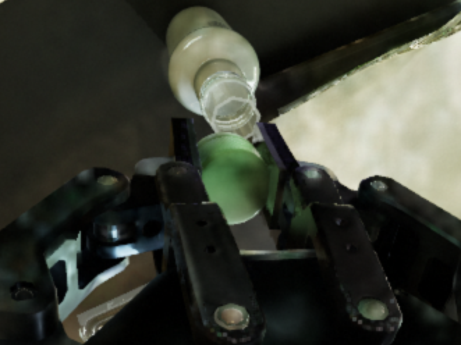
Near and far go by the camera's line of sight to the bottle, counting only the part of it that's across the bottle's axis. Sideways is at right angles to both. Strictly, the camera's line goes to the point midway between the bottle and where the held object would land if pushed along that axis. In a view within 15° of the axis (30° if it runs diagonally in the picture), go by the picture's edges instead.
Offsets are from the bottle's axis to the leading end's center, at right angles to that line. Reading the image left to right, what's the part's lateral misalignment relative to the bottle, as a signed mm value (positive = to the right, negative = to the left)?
-11 mm

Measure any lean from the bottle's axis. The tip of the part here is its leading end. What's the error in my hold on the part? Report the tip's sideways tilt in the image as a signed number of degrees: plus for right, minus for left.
-4°

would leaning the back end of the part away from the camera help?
yes

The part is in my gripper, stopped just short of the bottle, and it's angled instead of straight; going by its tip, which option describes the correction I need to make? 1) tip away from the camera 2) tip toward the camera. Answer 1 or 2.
2

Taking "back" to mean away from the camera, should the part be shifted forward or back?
forward

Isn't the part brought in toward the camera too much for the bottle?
No

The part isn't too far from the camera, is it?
Yes, it is.
